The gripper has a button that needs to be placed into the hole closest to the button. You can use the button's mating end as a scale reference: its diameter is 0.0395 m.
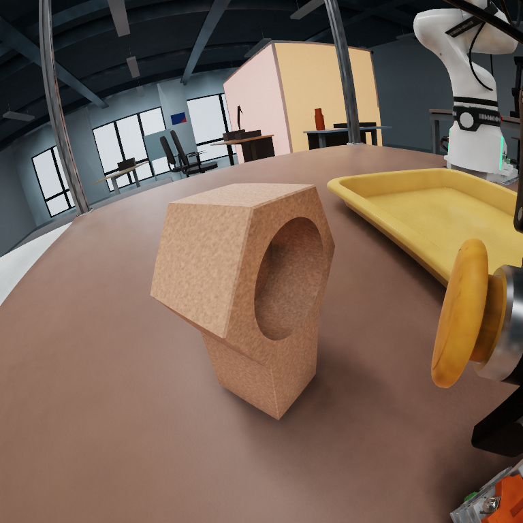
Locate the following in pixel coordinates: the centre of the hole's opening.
(295, 280)

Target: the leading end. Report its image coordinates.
(442, 309)

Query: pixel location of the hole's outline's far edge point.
(319, 286)

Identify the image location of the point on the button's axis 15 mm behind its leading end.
(491, 320)

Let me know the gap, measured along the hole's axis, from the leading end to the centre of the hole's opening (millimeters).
48.9 mm

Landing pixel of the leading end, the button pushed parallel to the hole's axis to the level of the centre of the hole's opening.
(290, 271)

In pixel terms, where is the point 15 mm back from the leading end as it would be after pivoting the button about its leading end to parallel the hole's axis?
(491, 321)

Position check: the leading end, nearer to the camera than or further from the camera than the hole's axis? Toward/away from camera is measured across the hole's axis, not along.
nearer

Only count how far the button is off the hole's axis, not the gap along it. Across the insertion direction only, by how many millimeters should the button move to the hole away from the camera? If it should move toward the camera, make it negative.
+4.7 mm
